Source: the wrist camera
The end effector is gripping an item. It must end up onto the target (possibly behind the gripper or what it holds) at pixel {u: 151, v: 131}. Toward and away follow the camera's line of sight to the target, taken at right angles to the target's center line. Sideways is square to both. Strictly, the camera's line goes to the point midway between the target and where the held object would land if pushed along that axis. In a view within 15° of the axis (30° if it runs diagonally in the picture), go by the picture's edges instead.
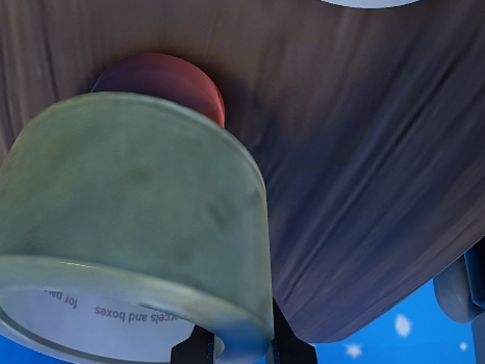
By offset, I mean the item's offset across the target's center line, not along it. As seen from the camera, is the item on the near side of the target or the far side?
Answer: far

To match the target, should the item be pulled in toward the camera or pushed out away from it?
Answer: Pulled in

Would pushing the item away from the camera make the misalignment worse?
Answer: Yes

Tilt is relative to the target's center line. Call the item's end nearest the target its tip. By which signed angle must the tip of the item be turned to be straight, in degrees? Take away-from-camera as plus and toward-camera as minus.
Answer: -2°

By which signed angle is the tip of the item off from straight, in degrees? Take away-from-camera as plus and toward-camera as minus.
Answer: +2°
